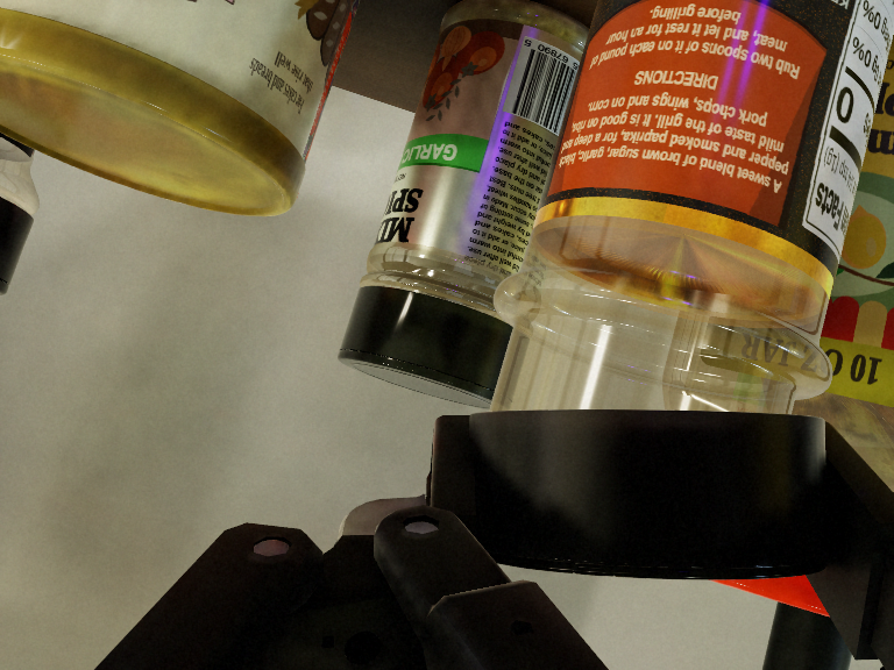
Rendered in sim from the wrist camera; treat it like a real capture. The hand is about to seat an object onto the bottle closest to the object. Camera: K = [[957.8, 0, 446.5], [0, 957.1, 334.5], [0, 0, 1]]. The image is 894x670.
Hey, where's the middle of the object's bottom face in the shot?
x=640, y=417

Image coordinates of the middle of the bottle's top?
x=650, y=358

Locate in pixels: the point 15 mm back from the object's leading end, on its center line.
x=641, y=511

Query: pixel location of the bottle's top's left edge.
x=496, y=319

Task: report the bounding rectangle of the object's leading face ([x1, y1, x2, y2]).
[470, 409, 823, 423]

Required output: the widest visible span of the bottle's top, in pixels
329 px

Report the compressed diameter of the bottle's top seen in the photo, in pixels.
59 px

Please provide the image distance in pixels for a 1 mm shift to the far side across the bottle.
1.1

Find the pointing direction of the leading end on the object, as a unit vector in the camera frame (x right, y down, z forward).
[0.02, -0.99, 0.12]

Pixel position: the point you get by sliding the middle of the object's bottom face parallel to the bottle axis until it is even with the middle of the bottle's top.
x=656, y=359

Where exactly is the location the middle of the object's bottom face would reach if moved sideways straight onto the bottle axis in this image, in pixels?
x=635, y=416

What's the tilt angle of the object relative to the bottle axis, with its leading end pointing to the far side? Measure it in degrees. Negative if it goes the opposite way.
-5

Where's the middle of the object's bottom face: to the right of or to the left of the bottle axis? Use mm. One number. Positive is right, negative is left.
0.9

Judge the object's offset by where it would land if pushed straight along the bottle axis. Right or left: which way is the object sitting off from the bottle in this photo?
right

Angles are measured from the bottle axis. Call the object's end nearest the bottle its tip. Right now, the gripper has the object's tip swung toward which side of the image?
Left

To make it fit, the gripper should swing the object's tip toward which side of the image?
Right
